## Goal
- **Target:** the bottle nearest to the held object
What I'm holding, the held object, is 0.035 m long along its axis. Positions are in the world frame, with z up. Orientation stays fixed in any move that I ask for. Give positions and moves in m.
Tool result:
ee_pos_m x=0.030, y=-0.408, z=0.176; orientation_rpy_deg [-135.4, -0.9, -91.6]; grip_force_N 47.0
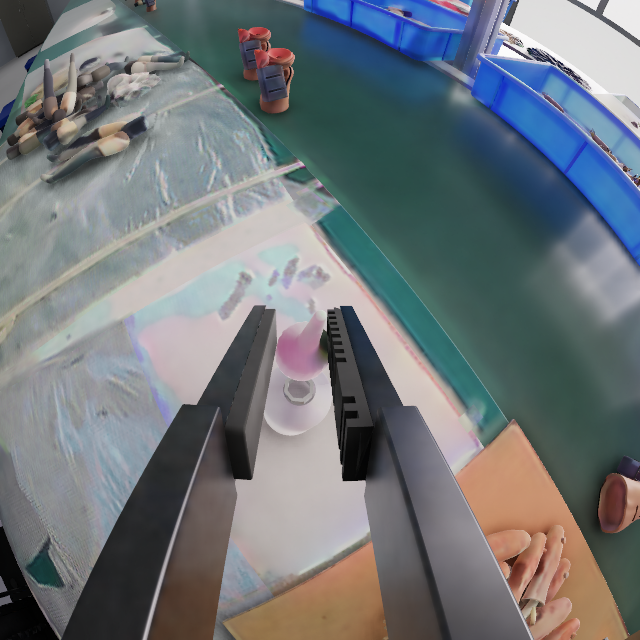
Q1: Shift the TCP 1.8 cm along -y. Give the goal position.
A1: x=0.030, y=-0.426, z=0.176
